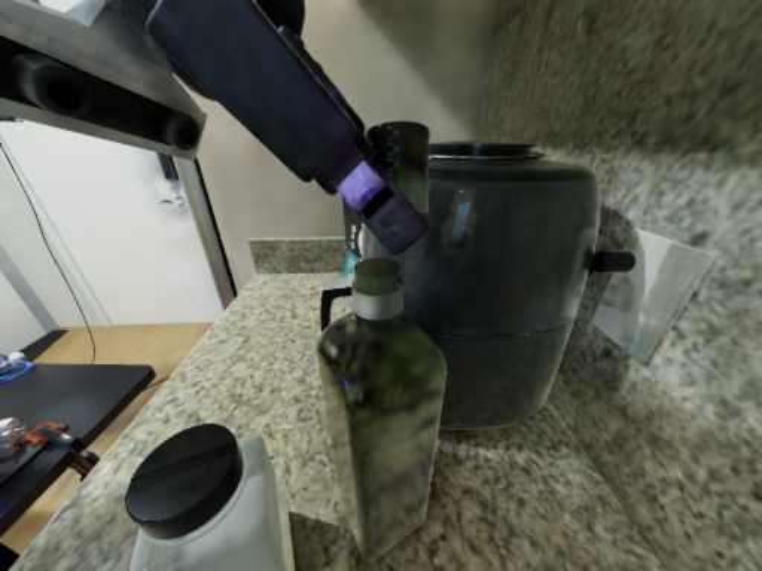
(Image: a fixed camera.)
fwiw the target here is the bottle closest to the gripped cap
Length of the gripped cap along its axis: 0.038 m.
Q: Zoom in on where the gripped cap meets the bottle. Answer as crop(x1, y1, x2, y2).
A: crop(310, 100, 530, 320)
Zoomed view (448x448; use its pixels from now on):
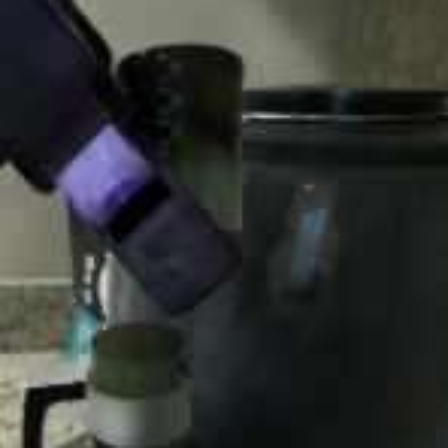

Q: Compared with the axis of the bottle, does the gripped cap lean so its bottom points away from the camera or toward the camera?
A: Toward

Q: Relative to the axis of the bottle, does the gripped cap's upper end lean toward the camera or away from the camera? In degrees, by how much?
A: 14° away

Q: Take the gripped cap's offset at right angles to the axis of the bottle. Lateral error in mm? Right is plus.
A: 11 mm

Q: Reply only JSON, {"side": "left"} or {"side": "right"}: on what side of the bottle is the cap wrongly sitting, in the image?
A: {"side": "right"}

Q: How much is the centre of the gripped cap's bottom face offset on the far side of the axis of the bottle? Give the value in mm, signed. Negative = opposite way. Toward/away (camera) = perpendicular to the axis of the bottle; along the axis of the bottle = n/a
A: -2

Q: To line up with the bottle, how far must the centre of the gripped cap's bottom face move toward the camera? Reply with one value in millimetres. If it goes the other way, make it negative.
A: -2

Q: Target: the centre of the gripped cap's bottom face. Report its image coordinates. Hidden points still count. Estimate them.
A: [180, 231]

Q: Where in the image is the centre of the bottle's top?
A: [137, 340]

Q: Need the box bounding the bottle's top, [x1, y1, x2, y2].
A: [89, 321, 185, 362]

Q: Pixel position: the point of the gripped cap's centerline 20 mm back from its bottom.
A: [179, 146]

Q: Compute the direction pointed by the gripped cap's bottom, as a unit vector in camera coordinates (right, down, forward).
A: [0.02, 0.97, 0.24]

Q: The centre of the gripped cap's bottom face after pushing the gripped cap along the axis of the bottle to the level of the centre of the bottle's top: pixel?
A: [177, 344]
